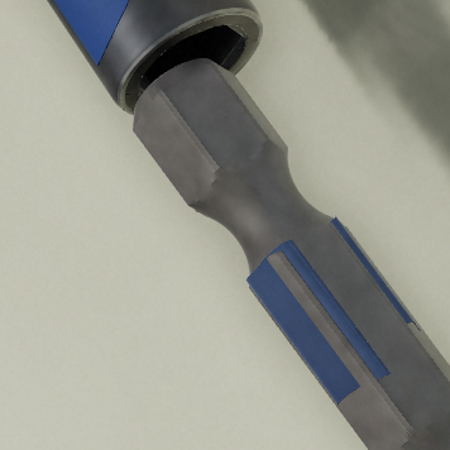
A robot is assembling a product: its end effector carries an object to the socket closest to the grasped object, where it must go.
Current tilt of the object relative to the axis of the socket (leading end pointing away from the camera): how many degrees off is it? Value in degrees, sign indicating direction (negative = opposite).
-3
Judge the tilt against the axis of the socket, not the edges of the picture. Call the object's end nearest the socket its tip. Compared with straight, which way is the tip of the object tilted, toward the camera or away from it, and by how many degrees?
Toward the camera, 3°
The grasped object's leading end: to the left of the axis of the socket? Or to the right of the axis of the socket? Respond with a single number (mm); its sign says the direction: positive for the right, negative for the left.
-1.8
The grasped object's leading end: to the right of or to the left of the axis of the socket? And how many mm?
1.8 mm left
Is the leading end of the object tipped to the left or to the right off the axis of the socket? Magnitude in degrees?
2 deg left
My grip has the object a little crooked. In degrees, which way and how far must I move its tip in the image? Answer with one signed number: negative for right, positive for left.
-2°
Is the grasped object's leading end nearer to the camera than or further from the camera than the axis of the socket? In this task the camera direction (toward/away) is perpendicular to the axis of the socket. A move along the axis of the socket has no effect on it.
nearer
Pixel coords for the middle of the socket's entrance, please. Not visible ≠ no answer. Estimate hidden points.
[193, 65]
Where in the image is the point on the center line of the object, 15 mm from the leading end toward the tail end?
[321, 287]
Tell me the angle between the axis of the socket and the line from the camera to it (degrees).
66
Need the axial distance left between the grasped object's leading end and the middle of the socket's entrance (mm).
1.1
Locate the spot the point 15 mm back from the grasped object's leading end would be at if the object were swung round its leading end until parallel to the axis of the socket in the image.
[310, 291]
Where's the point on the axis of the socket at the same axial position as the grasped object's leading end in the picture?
[203, 80]
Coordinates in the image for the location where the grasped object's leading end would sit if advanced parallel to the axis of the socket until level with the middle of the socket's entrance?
[162, 71]
